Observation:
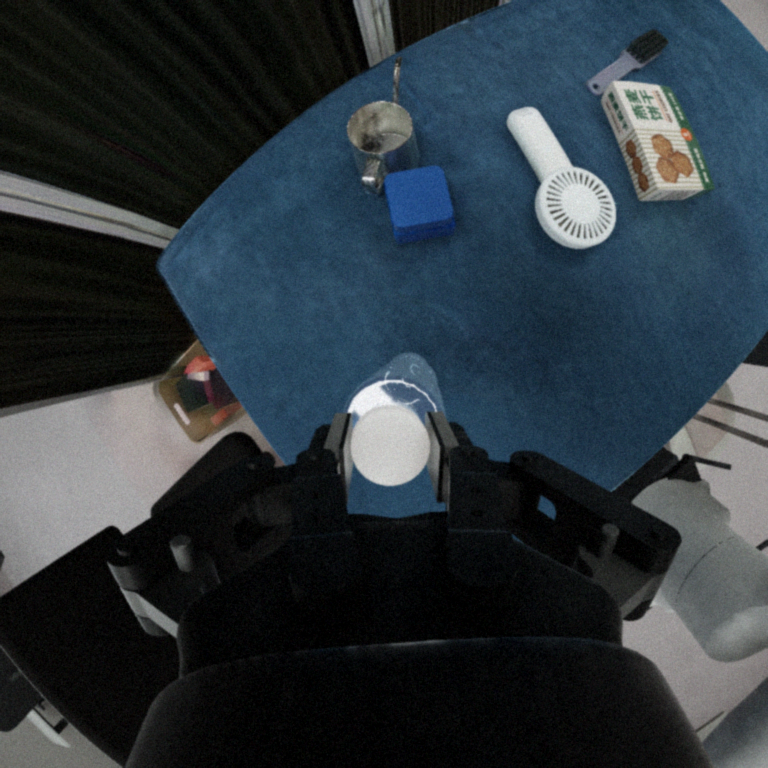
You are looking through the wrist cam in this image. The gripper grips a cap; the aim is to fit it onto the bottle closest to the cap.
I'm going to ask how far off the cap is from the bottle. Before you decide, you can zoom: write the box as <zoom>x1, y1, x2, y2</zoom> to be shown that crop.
<zoom>330, 360, 490, 520</zoom>
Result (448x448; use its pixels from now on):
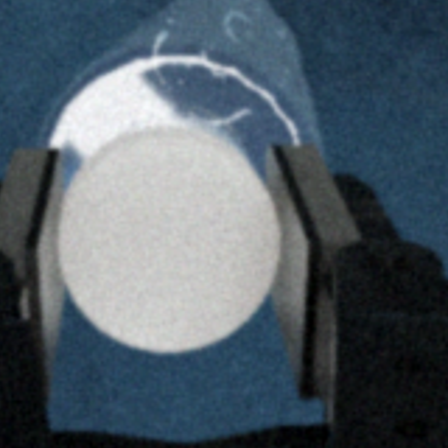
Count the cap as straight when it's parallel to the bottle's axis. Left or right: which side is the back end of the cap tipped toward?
Right
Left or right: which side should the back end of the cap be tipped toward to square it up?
Left
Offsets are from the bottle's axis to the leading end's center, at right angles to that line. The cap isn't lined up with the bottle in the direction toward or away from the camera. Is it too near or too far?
Too near
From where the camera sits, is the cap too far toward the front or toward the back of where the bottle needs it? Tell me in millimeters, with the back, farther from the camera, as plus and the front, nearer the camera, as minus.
-5.0 mm
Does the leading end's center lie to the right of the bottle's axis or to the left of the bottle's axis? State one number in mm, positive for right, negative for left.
0.2
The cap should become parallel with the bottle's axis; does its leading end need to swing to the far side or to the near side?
near side
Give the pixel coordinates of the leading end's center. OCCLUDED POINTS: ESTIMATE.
[165, 229]
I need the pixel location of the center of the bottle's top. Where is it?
[173, 203]
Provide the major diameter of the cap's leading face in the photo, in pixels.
211
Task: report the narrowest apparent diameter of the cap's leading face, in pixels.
206
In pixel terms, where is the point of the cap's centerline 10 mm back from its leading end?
[168, 240]
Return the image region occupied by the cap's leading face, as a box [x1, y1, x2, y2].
[60, 124, 270, 332]
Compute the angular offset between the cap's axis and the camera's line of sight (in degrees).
9
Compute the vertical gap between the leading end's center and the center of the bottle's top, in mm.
32.0
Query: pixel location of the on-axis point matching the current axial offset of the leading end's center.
[153, 258]
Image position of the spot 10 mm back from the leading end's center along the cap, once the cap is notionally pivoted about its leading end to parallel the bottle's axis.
[158, 250]
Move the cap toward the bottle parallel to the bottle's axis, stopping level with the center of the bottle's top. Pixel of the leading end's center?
[184, 178]
